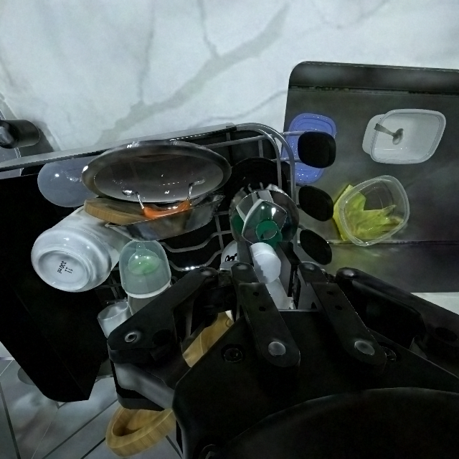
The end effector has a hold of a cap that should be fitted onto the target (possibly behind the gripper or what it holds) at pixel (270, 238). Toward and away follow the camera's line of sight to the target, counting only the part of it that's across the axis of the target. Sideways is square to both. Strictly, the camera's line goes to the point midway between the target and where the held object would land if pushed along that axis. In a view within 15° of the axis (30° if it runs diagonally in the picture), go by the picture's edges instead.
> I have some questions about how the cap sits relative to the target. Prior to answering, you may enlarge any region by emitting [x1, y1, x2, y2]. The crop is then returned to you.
[200, 180, 310, 290]
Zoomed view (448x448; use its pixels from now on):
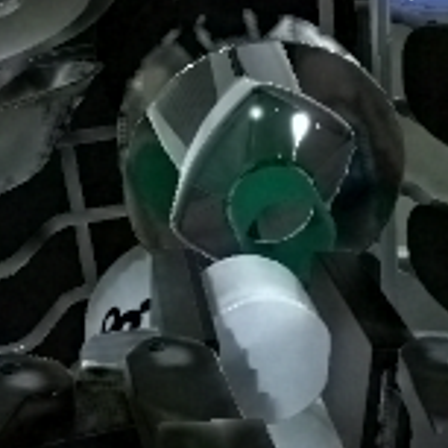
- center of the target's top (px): (288, 239)
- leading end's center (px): (243, 316)
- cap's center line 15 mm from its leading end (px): (259, 354)
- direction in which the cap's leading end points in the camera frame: [-0.06, -0.30, 0.95]
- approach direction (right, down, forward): [-0.06, -0.43, 0.90]
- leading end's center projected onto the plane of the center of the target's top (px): (214, 225)

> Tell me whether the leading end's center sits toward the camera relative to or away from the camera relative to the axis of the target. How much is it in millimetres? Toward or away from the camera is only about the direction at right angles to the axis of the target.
toward, 9 mm

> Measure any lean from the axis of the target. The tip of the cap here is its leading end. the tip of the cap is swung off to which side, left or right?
left

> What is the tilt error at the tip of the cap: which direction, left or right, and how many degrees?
Left, 3°

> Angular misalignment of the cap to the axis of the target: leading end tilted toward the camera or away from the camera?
away

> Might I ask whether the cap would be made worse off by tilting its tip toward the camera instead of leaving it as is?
No
